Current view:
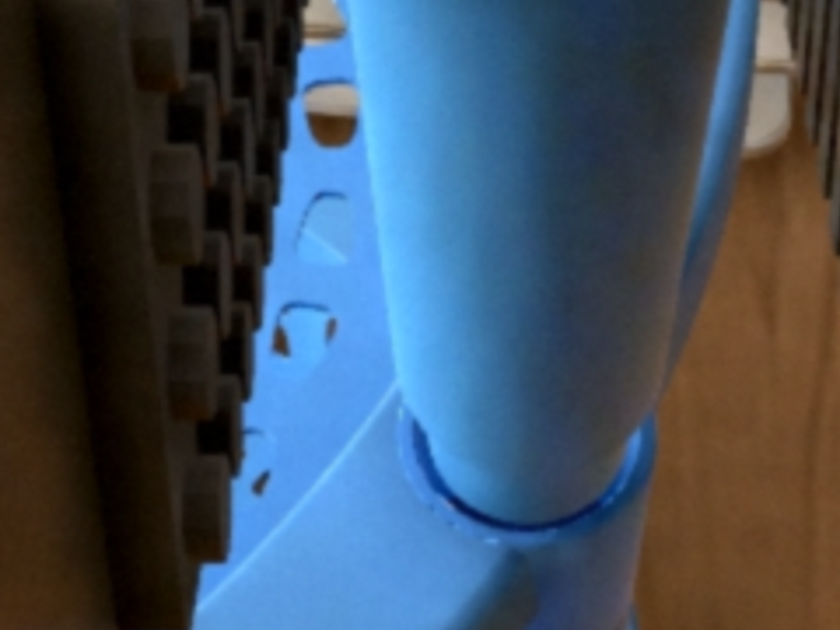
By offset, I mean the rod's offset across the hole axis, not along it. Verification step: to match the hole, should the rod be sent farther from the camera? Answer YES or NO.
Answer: YES
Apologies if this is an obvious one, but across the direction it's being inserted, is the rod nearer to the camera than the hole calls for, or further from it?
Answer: nearer
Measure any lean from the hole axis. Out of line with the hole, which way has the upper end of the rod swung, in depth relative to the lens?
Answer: Toward the lens
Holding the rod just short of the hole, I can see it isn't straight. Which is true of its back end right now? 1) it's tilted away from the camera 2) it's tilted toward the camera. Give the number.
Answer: 2
